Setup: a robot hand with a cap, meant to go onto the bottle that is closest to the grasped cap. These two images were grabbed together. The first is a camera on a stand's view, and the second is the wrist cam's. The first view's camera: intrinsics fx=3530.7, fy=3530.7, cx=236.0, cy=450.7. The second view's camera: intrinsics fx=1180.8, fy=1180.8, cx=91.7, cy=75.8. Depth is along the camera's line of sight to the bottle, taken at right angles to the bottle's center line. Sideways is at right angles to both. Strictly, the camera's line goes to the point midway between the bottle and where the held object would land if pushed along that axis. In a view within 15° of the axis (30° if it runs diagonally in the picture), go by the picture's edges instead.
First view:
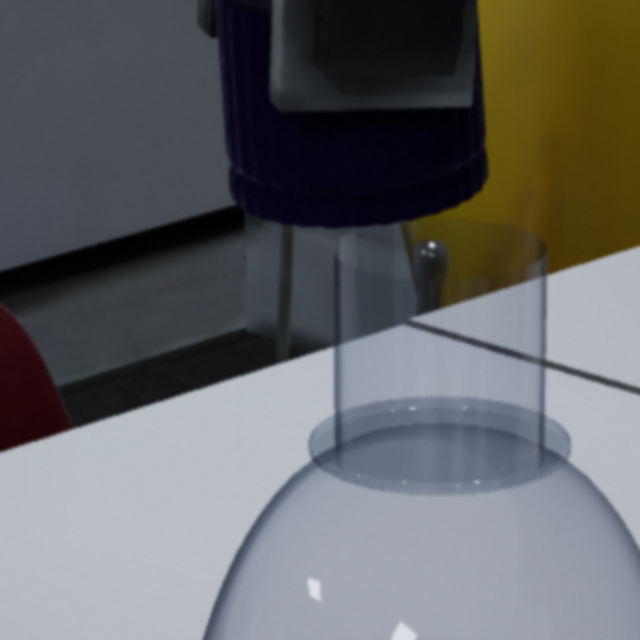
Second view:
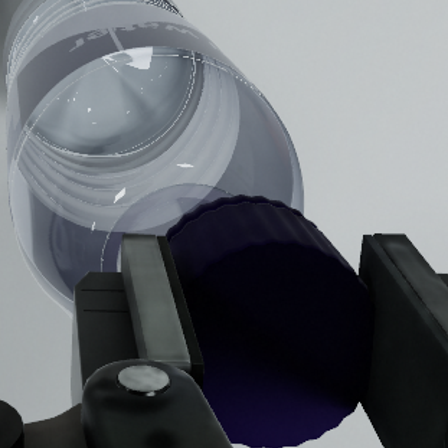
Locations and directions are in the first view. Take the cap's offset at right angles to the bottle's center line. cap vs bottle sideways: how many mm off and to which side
9.3 mm, left

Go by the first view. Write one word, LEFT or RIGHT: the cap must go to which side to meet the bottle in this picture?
RIGHT

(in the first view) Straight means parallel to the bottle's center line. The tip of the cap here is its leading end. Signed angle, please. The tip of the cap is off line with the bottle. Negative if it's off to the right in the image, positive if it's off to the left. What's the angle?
-3.6°

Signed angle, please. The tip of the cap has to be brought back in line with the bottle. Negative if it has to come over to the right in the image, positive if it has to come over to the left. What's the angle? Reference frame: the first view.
3.6°

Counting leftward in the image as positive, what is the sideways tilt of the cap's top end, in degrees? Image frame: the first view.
3.6°

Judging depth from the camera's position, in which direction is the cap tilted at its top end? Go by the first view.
Toward the camera's position

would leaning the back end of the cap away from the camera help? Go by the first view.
yes
